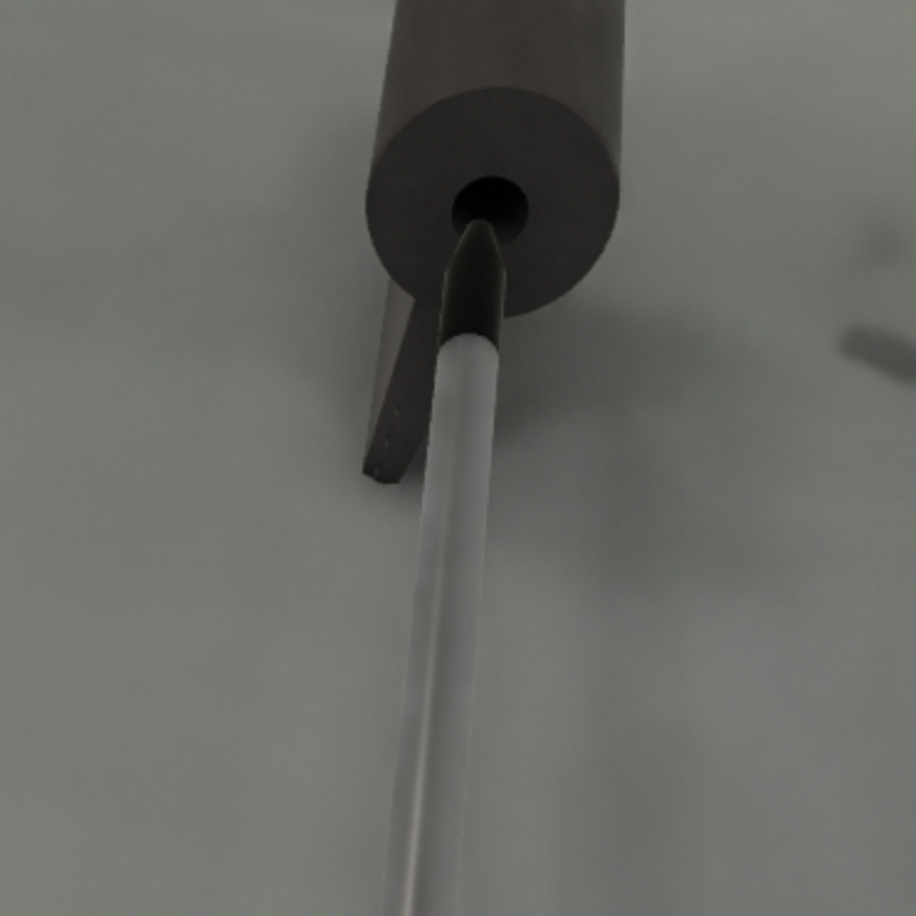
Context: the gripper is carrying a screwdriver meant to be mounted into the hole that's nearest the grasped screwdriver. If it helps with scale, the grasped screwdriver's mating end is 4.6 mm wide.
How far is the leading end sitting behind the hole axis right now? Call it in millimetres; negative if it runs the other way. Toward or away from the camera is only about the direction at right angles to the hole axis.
-7.1
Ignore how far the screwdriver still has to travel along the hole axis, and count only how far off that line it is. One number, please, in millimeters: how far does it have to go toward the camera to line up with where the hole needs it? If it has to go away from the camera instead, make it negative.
-7.1 mm
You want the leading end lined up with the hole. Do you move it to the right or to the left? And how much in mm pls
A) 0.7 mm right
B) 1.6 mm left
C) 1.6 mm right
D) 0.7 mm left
A
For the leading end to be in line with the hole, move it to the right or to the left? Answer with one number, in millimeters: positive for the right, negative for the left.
0.7
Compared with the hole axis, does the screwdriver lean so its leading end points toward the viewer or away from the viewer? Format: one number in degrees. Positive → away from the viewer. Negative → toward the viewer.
0.7
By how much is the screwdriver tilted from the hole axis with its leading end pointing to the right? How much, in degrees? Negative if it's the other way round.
-0.3
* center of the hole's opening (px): (489, 213)
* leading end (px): (479, 226)
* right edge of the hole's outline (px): (528, 214)
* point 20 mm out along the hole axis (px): (474, 376)
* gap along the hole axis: 11.9 mm
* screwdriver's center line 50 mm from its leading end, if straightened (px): (426, 763)
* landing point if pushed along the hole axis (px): (489, 130)
